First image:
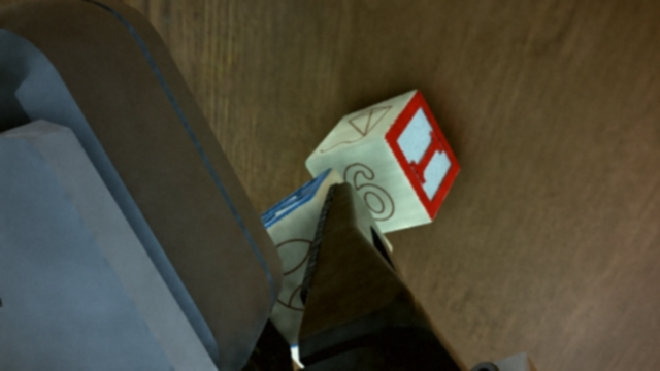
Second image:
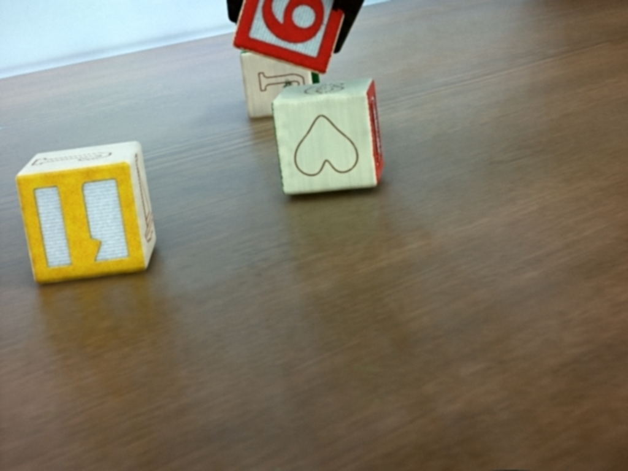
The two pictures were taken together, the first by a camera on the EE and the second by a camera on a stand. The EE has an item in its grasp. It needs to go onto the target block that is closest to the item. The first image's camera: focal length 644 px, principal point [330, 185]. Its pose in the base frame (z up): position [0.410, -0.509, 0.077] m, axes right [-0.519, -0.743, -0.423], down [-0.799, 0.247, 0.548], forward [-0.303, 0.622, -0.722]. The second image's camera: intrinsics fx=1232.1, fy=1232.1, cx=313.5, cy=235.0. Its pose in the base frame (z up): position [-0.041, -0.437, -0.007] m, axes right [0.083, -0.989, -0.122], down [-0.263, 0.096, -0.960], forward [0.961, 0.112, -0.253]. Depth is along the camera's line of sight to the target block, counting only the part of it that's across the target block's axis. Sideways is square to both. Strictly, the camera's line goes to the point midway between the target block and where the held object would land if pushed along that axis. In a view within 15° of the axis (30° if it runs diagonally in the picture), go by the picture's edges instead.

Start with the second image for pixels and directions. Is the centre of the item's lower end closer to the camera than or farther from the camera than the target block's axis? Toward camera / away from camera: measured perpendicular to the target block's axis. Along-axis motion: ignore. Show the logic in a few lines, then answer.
The second image: leading end at [276, 61], target block at [323, 88]
The first image: leading end at [323, 233], target block at [366, 192]
Let g be the gap along the axis, d the offset away from the second image's camera, and s the offset to the right in the second image
s ≈ -13.6 mm
In the second image it looks 10.3 mm out along the axis: 0.99 g + 0.14 d = 10.3
In the first image it looks -3.6 mm across the axis (right is positive): -0.91 d + 0.41 s = -3.6
Solving: g = 10.7 mm, d = -2.2 mm
So: closer

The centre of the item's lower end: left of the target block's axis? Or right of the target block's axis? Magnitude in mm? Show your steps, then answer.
Leading end at [276, 61], target block at [323, 88]
Gap along the axis ≈ 10.7 mm
Pushed straight on, it lands at [281, 94]
Its miss has a component of 43.0 px left
Scale that way ≈ 3.17 px/mm
Offset = 43.0 / 3.17 = 13.6 mm
So: 13.6 mm left

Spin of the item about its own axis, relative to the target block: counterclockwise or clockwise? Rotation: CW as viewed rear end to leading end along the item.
counterclockwise

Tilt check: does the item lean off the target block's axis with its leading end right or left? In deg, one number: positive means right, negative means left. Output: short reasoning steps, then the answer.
Leading end at [276, 61]
10 mm back along its center line: [285, 30]
If it were straight, that would be at [272, 29]
The difference has a component of 13.1 px right
At about 3.21 px/mm, that's 13.1 / 3.21 = 4.1 mm
Its rear end leans asin(4.1 / 10) = 24° that way, so its leading end points left
So: -24

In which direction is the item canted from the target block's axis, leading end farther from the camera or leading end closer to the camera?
closer

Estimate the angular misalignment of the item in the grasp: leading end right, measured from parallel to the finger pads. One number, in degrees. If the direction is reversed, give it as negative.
0

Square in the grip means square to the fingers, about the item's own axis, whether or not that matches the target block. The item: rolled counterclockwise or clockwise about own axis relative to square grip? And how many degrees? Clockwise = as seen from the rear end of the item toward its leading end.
9° counterclockwise
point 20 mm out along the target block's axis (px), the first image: [337, 234]
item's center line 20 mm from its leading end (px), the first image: [309, 259]
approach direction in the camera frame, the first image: [0.42, -0.55, 0.72]
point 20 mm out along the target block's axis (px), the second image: [316, 25]
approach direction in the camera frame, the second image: [0.12, 0.96, 0.25]
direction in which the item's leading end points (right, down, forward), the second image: [-0.29, 0.95, 0.12]
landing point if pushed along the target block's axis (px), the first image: [338, 212]
